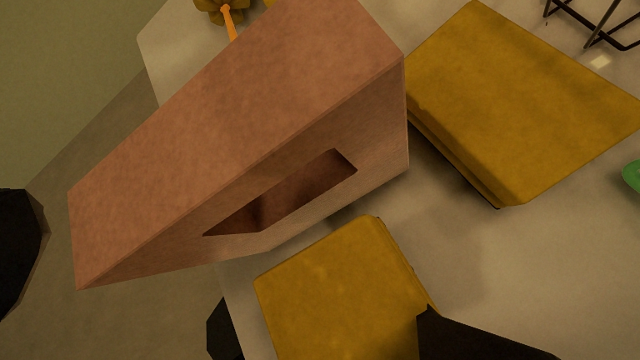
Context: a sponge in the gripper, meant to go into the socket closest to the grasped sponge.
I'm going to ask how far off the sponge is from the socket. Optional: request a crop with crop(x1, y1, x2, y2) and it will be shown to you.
crop(80, 0, 440, 360)
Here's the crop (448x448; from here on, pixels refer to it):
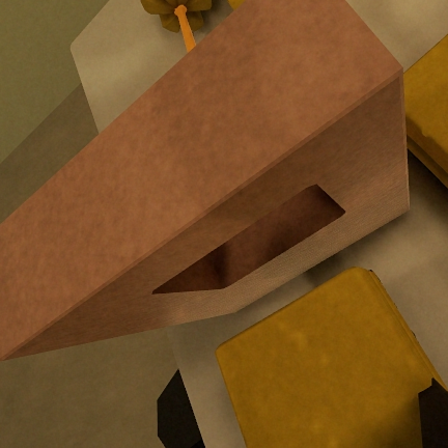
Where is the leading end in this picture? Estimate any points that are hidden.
(299, 305)
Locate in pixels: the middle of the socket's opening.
(258, 249)
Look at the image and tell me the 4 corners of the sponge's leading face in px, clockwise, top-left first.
(211, 347), (354, 261), (372, 269), (263, 333)
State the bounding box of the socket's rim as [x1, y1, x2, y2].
[147, 181, 347, 294]
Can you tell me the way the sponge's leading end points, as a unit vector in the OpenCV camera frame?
[-0.44, -0.81, 0.38]
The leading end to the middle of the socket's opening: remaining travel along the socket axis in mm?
22.1 mm
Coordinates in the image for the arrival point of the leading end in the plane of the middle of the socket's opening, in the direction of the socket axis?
(277, 258)
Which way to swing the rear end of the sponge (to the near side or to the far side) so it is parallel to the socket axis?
far side
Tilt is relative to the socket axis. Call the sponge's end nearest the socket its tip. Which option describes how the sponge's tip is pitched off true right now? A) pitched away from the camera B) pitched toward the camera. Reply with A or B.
A
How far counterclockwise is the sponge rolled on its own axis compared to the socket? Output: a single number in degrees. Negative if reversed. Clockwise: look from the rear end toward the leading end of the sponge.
0
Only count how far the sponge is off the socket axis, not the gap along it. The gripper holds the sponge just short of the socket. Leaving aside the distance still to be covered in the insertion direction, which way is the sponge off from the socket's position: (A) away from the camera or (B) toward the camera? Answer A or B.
A
